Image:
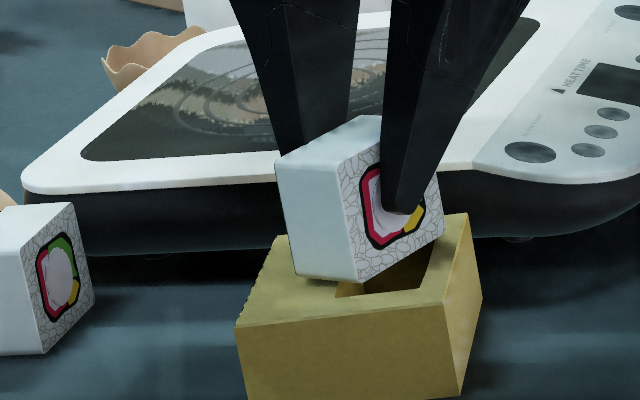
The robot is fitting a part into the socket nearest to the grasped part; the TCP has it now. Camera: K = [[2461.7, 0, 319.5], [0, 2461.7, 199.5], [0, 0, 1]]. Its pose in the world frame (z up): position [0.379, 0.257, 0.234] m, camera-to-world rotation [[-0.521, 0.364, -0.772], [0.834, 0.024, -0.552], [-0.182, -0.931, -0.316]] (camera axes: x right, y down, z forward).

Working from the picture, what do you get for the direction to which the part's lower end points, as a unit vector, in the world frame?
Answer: [0.01, 0.01, -1.00]
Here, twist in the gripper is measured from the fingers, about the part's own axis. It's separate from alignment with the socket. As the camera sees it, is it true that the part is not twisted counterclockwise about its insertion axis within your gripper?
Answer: Yes
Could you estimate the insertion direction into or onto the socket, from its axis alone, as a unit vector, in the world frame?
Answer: [0.00, 0.00, -1.00]
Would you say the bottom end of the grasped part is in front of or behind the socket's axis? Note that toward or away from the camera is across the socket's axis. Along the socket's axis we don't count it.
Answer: Behind
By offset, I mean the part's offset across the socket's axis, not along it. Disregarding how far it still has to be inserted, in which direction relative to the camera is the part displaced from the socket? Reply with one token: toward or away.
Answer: away
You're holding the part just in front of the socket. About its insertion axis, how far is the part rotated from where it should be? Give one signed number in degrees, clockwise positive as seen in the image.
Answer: +30.3°
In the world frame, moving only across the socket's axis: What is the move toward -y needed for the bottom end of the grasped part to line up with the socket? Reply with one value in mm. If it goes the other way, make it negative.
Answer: -5.1
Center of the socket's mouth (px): [386, 264]
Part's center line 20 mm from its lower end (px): [357, 179]
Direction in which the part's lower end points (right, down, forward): [0.18, 0.94, 0.30]
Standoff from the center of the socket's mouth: 1.3 mm
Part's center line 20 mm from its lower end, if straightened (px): [358, 180]
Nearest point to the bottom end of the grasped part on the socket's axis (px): [385, 259]
